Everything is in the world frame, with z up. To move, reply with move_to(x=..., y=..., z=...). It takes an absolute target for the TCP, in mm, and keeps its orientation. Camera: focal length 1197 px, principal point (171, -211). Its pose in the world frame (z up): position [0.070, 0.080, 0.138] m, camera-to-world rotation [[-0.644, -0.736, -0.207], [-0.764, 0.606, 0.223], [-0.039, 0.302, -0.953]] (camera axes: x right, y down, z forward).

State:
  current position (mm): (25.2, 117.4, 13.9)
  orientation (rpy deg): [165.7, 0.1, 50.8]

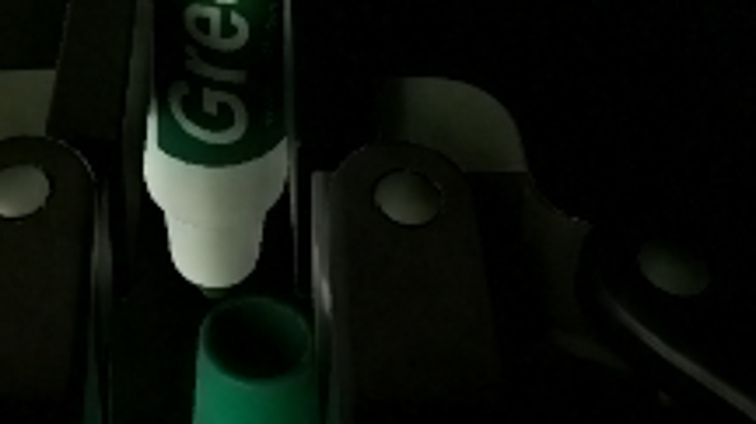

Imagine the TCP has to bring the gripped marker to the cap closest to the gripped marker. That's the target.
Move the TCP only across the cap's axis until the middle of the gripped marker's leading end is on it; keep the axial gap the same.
move_to(x=21.6, y=113.0, z=14.1)

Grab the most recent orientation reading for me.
[165.7, 0.1, 50.8]
